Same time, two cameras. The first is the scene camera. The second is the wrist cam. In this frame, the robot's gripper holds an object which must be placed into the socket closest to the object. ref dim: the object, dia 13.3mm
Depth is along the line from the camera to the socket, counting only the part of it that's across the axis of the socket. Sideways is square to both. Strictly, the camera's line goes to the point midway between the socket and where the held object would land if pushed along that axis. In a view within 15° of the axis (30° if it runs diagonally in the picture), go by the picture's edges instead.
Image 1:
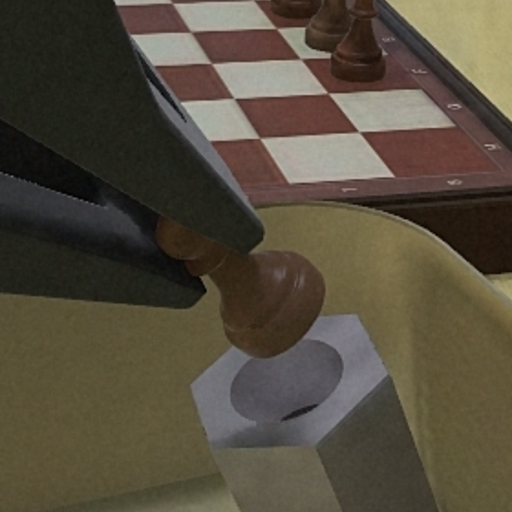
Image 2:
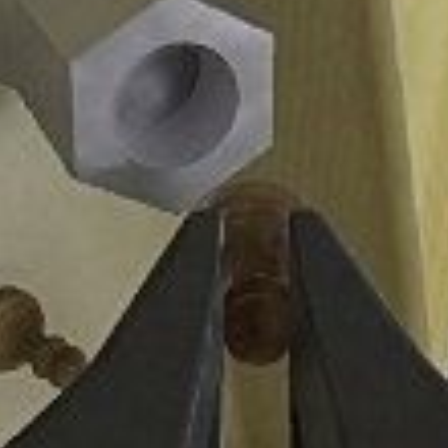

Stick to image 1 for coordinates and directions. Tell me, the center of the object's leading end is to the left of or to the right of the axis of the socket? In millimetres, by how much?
2.9 mm right
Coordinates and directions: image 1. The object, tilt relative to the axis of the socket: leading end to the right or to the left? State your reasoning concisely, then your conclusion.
Leading end at (283, 313)
10 mm back along its center line: (226, 267)
If it were straight, that would be at (256, 247)
The difference has a component of 35.0 px to the left
At about 8.85 px/mm, that's 35.0 / 8.85 = 4.0 mm
Its rear end leans asin(4.0 / 10) = 24° that way, so its leading end points to the right
Answer: right
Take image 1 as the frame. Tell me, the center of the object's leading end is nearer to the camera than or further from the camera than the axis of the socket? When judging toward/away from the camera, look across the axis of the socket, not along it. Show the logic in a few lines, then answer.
Image 1: leading end at (283, 313), socket at (285, 379)
Image 2: leading end at (254, 234), socket at (176, 106)
Let g be the gap along the axis, d the offset away from image 1's camera, and s the offset to the right in image 1
s ≈ 2.9 mm
In image 1 it looks 7.3 mm out along the axis: 0.78 g + 0.63 d - 0.01 s = 7.3
In image 2 it looks 15.5 mm out along the axis: 0.5 g - 0.68 d + 0.54 s = 15.5
Solving: g = 16.3 mm, d = -8.5 mm
Answer: nearer
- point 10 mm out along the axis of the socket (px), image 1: (261, 322)
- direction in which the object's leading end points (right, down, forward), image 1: [0.67, 0.48, 0.57]
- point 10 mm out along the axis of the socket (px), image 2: (208, 141)
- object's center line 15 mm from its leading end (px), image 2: (254, 315)
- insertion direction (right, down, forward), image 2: [-0.39, -0.29, 0.87]
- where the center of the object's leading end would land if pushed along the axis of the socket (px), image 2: (199, 170)
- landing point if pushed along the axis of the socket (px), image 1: (323, 410)
